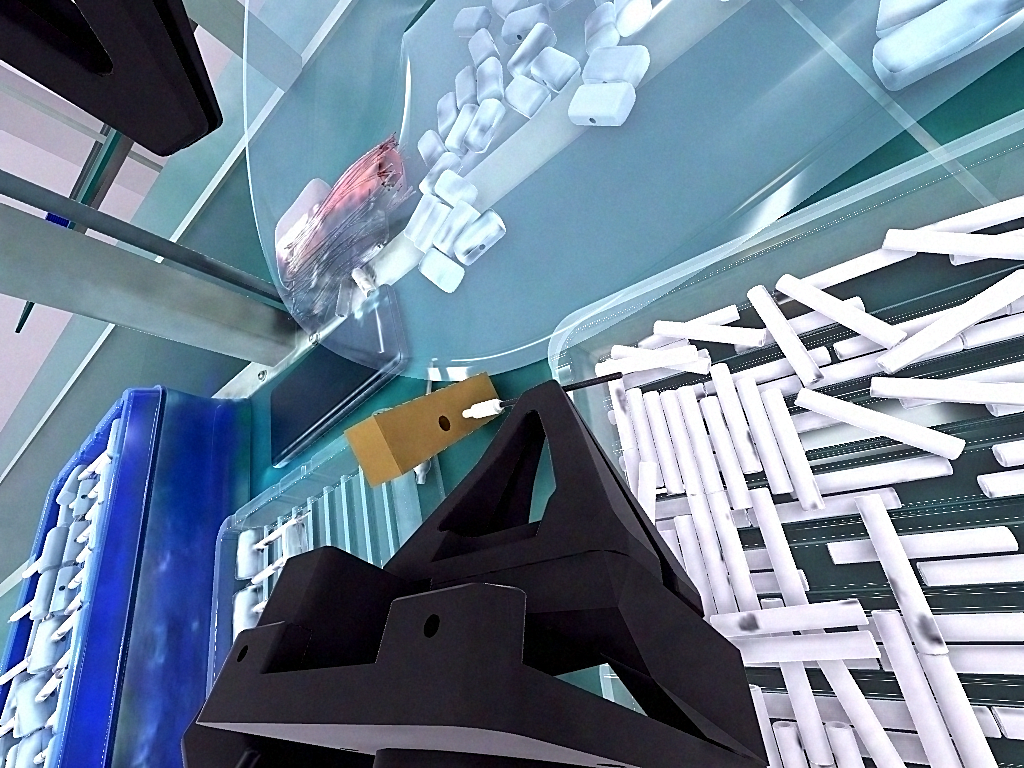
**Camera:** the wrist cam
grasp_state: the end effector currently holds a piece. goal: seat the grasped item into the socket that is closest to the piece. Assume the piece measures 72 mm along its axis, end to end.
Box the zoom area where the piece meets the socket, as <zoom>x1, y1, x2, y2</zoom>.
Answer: <zoom>410, 360, 530, 480</zoom>
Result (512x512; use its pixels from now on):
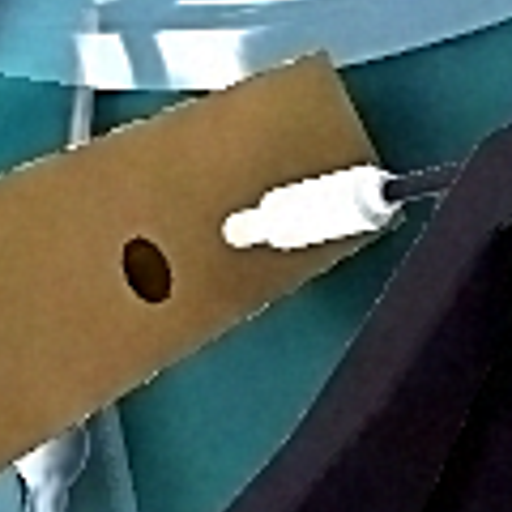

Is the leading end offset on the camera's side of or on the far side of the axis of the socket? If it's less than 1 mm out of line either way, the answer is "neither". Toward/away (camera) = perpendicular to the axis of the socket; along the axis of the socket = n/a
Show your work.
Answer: Leading end at (232, 231), socket at (147, 270)
Gap along the axis ≈ 6.9 mm
Pushed straight in, it lands at (181, 255)
Its miss has a component of 37.9 px away from the camera
Scale that way ≈ 6.43 px/mm
Offset = 37.9 / 6.43 = 5.9 mm
Answer: far side

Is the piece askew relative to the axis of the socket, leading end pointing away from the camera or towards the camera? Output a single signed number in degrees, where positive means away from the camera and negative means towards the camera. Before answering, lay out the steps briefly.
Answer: Leading end at (232, 231)
20 mm back along its center line: (383, 193)
If it were straight, that would be at (392, 157)
The difference has a component of 18.9 px towards the camera
At about 5.61 px/mm, that's 18.9 / 5.61 = 3.4 mm
Its rear end leans asin(3.4 / 20) = 10° that way, so its leading end points away from the camera
Answer: 10

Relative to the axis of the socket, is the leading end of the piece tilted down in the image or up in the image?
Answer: up

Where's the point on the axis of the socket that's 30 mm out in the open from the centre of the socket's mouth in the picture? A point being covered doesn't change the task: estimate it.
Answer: (389, 158)

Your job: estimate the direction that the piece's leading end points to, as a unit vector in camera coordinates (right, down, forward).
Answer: [-0.76, 0.22, 0.62]

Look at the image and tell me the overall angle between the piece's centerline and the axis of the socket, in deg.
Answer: 12°
